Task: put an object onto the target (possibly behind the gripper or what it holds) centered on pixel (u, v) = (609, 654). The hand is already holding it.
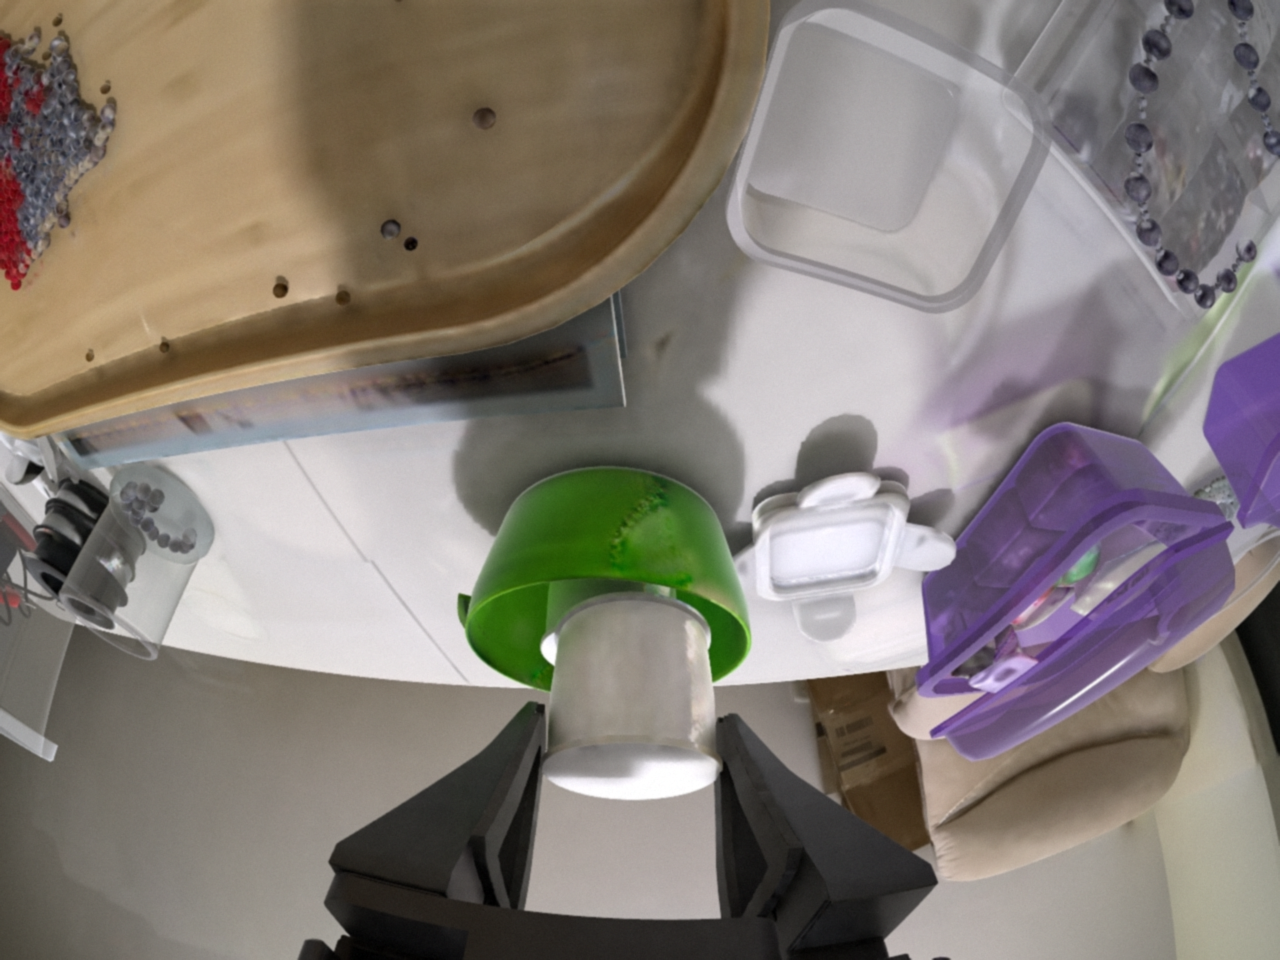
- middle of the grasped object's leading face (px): (632, 637)
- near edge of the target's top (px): (609, 622)
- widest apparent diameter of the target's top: 140 px
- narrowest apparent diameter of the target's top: 58 px
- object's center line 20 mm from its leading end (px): (632, 694)
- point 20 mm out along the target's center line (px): (607, 708)
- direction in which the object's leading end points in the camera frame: [0.00, -0.65, 0.76]
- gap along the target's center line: 4 mm
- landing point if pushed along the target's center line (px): (632, 626)
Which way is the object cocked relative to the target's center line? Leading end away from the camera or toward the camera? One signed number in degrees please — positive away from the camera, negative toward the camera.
7
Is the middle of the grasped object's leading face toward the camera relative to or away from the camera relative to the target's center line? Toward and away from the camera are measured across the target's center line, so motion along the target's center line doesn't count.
toward
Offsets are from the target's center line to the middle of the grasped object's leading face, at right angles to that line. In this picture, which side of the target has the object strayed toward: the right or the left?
It has strayed toward the right.
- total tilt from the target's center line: 7°
